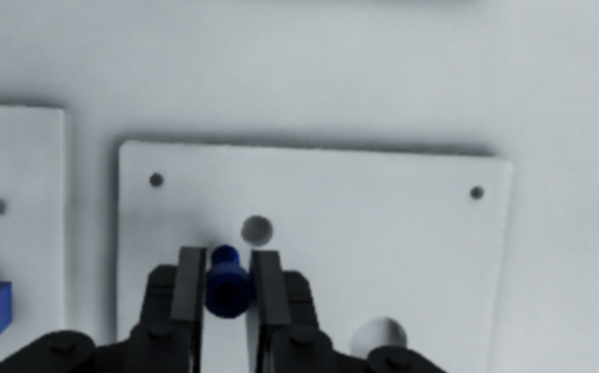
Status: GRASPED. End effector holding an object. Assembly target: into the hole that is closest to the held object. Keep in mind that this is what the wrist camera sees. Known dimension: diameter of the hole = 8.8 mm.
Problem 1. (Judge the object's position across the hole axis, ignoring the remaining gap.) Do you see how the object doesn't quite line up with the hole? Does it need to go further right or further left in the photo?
It needs to go further right.
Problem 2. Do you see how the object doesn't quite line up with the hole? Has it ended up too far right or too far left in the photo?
It's ended up too far left.
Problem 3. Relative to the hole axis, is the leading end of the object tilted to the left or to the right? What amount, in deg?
right, 1°
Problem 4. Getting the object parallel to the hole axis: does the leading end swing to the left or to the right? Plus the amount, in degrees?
left, 1°
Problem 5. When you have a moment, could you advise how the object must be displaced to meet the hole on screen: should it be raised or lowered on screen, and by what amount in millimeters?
Raised, 7 mm
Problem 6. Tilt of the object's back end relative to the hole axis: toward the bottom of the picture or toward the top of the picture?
down
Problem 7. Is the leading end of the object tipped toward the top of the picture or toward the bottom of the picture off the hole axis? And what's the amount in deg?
up, 10°
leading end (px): (225, 258)
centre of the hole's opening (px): (257, 231)
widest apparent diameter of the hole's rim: 32 px
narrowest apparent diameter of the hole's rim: 31 px
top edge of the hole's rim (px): (257, 215)
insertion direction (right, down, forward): [-0.02, -0.24, 0.97]
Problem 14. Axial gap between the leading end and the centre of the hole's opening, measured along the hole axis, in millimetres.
Can't tell exactly when looking along the axis: roughly 0 to 22 mm. A look from the side would settle it.
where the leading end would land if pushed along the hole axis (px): (224, 256)
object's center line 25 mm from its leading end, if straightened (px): (229, 274)
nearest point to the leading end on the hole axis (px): (258, 232)
